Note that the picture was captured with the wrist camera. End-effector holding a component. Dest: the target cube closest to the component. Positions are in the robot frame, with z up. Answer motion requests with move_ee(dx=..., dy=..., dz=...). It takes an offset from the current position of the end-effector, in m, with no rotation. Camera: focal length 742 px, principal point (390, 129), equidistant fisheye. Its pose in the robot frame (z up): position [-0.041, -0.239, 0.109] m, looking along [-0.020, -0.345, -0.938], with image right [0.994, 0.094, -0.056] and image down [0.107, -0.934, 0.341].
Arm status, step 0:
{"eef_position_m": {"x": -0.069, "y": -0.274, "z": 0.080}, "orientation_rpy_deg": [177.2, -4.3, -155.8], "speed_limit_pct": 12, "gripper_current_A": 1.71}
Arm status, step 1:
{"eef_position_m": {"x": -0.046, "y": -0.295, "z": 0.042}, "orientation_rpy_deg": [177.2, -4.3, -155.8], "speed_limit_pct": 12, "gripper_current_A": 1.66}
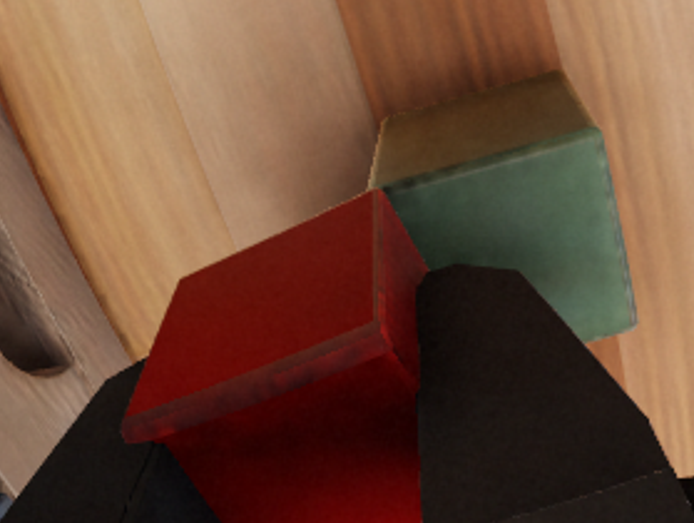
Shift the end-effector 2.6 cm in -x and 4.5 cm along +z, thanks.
move_ee(dx=-0.026, dy=0.000, dz=0.045)

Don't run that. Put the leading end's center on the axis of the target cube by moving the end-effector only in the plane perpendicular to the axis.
move_ee(dx=0.021, dy=0.009, dz=0.000)
